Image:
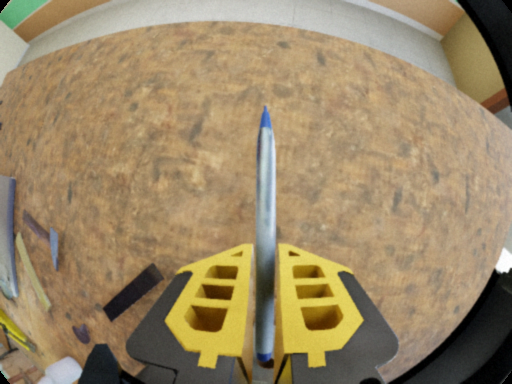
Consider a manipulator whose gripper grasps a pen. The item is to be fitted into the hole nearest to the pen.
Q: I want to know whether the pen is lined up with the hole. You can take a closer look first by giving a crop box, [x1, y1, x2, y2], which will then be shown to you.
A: [210, 284, 310, 384]
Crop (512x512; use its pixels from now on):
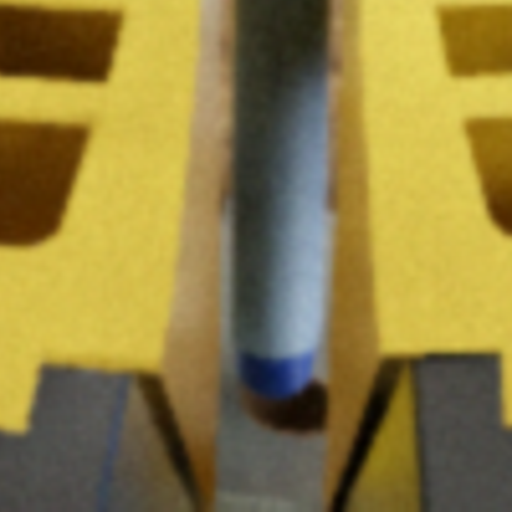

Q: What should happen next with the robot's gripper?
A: Tilt the pen's tail end 9.1° right and 2.9° to the far side, pivoting on its leading end. Shift the pen 2.7 mm right. Then slide it straight in.

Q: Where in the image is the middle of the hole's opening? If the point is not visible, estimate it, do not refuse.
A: [294, 403]

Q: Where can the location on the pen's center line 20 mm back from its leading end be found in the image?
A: [277, 236]

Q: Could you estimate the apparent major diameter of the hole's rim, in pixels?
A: 98

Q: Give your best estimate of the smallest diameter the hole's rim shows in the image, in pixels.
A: 56

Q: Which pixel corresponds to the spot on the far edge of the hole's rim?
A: [300, 376]

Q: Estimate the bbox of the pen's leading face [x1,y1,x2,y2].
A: [237, 360, 310, 403]

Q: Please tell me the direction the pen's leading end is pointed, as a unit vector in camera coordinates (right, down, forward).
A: [0.00, 1.00, -0.07]

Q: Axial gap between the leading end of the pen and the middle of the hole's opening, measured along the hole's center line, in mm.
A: 2.3 mm

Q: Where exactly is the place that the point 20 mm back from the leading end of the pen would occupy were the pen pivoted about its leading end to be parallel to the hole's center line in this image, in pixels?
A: [310, 236]

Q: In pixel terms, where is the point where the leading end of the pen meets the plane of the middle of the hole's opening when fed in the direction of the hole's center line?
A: [270, 396]
